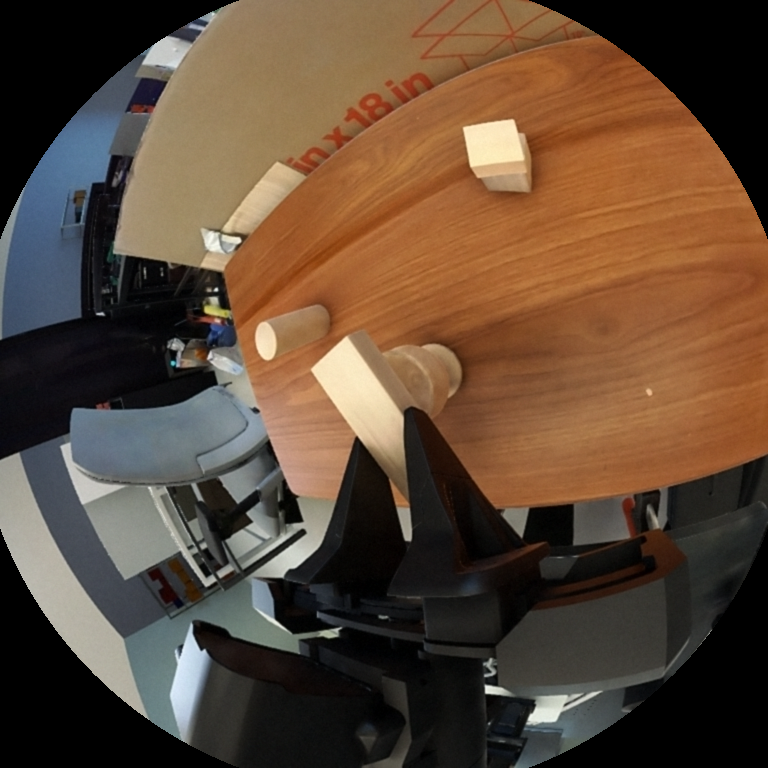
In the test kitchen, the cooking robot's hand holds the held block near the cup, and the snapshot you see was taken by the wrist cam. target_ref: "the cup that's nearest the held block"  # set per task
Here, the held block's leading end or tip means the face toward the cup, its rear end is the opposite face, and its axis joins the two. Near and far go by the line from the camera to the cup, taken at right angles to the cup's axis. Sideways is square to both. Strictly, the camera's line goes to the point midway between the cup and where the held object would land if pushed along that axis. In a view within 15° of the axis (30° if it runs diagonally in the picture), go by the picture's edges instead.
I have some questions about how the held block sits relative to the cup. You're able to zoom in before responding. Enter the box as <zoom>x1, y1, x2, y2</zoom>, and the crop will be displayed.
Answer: <zoom>300, 300, 550, 550</zoom>
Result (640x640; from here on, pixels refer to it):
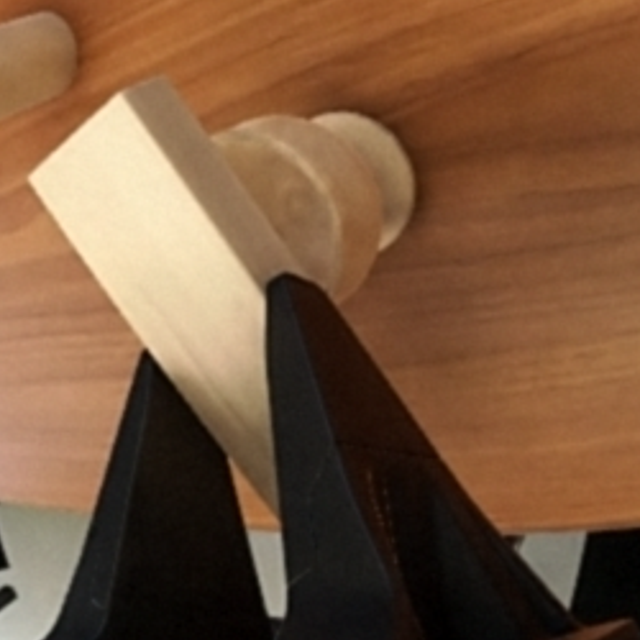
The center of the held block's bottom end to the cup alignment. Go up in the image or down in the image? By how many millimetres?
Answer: 13.5 mm up
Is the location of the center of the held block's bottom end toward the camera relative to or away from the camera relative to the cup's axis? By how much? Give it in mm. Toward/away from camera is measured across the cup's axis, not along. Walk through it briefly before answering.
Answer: Leading end at (253, 310), cup at (243, 237)
Gap along the axis ≈ 18.6 mm
Pushed straight on, it lands at (297, 279)
Its miss has a component of 24.8 px toward the camera
Scale that way ≈ 3.9 px/mm
Offset = 24.8 / 3.9 = 6.4 mm
Answer: 6.4 mm toward
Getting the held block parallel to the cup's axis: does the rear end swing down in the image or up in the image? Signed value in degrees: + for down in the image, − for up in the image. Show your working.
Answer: Leading end at (253, 310)
10 mm back along its center line: (229, 336)
If it were straight, that would be at (224, 329)
The difference has a component of 8.4 px down in the image
At about 5.59 px/mm, that's 8.4 / 5.59 = 1.5 mm
Its rear end leans asin(1.5 / 10) = 9° that way, so its leading end points up in the image
Answer: -9
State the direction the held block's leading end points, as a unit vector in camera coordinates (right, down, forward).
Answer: [0.46, -0.36, 0.81]
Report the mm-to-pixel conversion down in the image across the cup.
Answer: 4.6
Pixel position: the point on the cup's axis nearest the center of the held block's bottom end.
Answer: (194, 262)
